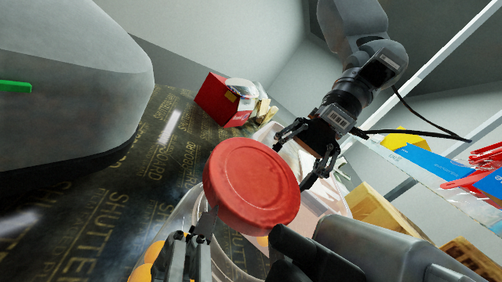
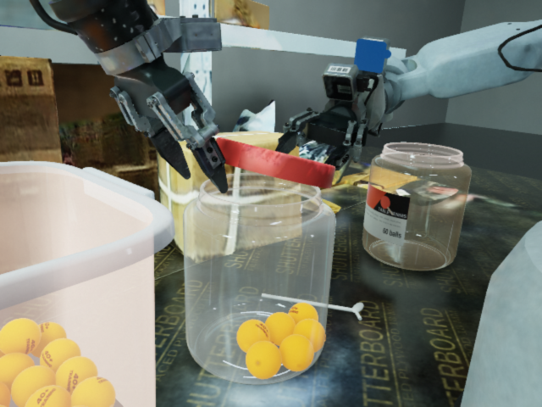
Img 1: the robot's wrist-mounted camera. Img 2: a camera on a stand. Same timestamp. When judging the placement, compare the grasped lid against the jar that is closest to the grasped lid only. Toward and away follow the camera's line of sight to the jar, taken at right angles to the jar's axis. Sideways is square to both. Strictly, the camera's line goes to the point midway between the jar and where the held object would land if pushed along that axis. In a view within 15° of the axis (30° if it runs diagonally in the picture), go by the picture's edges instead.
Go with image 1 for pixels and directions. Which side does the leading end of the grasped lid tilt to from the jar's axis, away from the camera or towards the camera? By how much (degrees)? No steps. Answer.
15.8 degrees away

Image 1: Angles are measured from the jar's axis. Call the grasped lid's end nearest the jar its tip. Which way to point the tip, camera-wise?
Toward the camera.

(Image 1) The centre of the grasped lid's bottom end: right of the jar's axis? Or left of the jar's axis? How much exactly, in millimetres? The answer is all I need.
33.1 mm left

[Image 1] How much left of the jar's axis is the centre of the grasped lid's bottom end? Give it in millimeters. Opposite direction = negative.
33.1

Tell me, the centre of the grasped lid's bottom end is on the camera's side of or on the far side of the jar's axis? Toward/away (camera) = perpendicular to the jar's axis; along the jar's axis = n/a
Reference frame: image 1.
far side

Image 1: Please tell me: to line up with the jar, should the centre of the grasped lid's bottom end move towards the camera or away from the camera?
towards
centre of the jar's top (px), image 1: (254, 218)
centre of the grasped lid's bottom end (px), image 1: (250, 183)
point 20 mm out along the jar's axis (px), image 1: (263, 208)
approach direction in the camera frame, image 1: [-0.58, 0.74, 0.34]
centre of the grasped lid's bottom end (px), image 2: (271, 172)
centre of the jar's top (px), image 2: (260, 187)
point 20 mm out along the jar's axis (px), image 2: (261, 170)
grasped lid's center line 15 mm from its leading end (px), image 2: (274, 158)
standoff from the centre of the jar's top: 25.5 mm
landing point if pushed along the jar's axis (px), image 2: (270, 195)
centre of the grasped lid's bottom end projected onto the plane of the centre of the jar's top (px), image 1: (240, 195)
